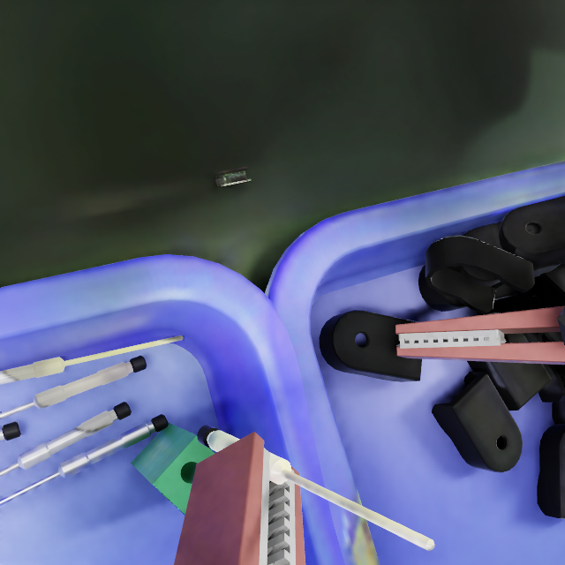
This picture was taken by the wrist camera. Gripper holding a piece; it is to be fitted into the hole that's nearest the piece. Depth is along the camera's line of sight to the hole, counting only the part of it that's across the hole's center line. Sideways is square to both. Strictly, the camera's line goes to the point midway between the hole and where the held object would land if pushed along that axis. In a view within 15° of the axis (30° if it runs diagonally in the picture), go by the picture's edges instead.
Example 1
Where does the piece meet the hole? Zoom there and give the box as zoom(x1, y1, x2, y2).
zoom(100, 330, 300, 530)
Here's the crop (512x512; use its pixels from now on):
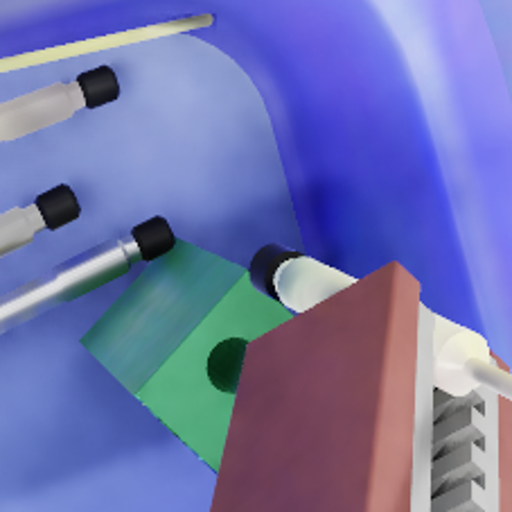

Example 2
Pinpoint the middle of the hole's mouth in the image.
(233, 365)

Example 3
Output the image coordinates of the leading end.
(269, 267)

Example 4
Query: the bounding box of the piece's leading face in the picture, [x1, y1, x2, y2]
[246, 242, 292, 292]

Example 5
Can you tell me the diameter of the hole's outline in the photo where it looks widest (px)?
58 px

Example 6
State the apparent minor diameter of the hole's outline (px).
51 px

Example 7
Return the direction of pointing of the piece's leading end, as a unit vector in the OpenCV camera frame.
[-0.54, 0.00, 0.84]

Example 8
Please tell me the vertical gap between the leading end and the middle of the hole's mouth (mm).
25.5 mm

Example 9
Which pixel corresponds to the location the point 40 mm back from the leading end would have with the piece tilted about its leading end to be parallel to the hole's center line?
(387, 317)

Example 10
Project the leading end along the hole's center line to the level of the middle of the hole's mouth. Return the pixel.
(216, 244)

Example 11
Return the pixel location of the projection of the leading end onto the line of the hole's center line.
(288, 403)

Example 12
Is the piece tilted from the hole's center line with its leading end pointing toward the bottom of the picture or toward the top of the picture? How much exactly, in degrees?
0 deg

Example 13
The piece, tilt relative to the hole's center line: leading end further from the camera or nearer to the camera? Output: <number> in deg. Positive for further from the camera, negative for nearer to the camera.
-12

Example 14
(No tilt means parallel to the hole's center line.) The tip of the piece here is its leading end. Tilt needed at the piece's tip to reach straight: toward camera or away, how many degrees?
Away, 12°

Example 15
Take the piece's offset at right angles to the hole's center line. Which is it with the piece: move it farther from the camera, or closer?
Move it farther from the camera, 10.0 mm.

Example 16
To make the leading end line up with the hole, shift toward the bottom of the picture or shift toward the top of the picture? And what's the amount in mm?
Down, 12.0 mm

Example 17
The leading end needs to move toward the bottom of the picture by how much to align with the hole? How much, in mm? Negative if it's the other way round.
12.0

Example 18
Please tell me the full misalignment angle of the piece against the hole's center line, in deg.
12 deg
